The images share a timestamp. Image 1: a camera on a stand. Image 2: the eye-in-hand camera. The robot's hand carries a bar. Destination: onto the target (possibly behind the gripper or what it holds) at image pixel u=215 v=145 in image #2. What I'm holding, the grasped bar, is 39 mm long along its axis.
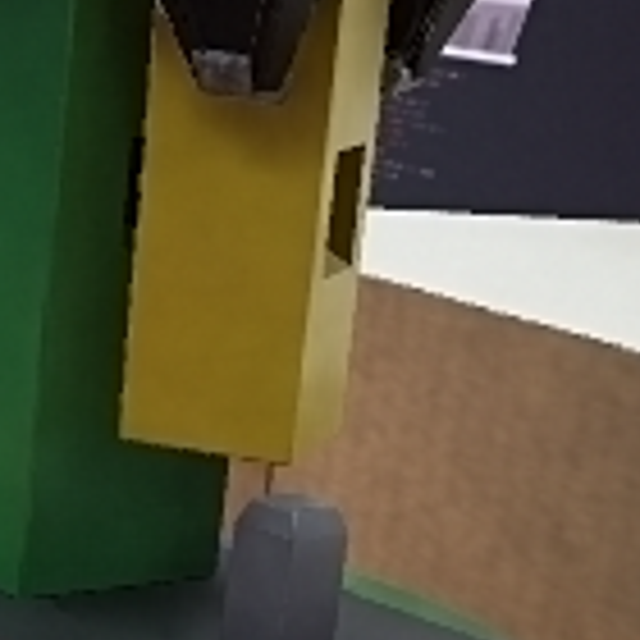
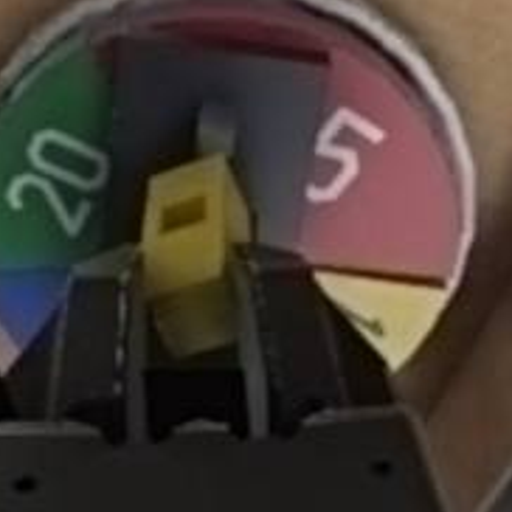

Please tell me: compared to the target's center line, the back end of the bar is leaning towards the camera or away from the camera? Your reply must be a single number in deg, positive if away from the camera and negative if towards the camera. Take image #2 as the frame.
-1
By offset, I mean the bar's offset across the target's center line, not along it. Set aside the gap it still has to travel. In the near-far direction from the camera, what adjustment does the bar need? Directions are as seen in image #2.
Move it nearer the camera.
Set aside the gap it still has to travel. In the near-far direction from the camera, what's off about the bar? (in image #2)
It's too far from the camera.
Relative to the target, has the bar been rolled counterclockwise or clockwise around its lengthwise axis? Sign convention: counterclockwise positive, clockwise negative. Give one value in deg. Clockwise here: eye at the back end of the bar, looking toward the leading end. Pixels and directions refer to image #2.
30
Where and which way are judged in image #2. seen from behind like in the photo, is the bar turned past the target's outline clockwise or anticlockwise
anticlockwise
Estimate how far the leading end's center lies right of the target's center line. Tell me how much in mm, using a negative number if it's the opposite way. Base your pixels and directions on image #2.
-2.2
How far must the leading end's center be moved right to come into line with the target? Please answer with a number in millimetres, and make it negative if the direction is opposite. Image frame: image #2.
2.2
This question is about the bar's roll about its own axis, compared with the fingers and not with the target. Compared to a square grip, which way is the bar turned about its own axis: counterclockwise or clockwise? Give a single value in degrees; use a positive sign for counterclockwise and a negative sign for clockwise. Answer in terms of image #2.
20
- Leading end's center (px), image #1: [231, 437]
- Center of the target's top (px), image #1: [295, 501]
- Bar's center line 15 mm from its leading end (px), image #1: [251, 243]
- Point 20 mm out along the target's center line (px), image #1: [329, 232]
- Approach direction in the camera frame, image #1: [-0.09, 0.93, 0.35]
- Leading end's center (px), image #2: [199, 196]
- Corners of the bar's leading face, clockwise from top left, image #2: [149, 177], [221, 152], [249, 215], [178, 239]
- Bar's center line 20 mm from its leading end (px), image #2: [198, 253]
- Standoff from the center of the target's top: 2.9 mm
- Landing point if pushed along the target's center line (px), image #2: [200, 189]
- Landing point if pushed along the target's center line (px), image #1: [227, 472]
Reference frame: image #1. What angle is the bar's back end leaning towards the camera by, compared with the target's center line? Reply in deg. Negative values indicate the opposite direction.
2
